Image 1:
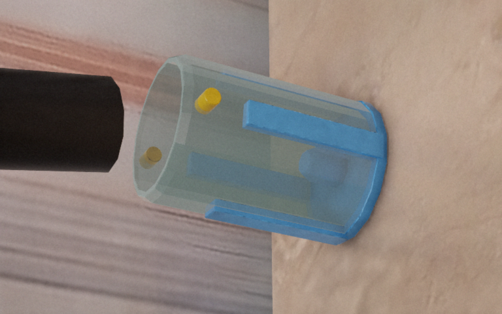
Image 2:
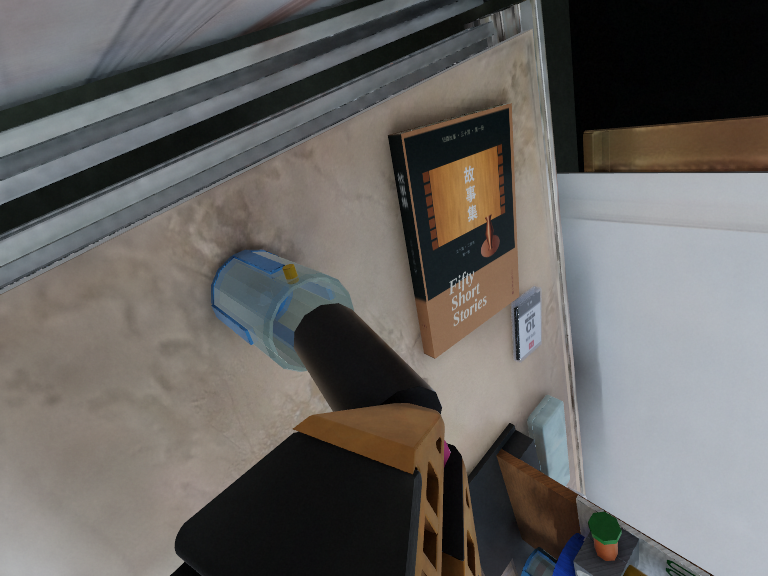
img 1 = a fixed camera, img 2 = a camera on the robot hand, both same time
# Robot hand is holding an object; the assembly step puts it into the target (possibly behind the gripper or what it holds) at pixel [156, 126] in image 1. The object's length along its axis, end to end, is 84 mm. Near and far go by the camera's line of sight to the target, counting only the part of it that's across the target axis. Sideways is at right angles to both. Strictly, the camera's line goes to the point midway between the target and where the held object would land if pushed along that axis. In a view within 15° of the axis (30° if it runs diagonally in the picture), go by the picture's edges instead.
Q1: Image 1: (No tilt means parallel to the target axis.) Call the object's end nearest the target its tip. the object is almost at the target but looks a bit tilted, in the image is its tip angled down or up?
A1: its tip is angled up.
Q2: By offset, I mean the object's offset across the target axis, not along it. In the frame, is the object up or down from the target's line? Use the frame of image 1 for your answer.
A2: It's down from the line in the frame.
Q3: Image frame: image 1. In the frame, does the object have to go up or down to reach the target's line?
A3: It has to go up in the frame.
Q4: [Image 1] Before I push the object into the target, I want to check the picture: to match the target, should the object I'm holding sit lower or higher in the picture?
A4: higher
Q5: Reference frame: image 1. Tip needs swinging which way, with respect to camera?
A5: Toward the camera.
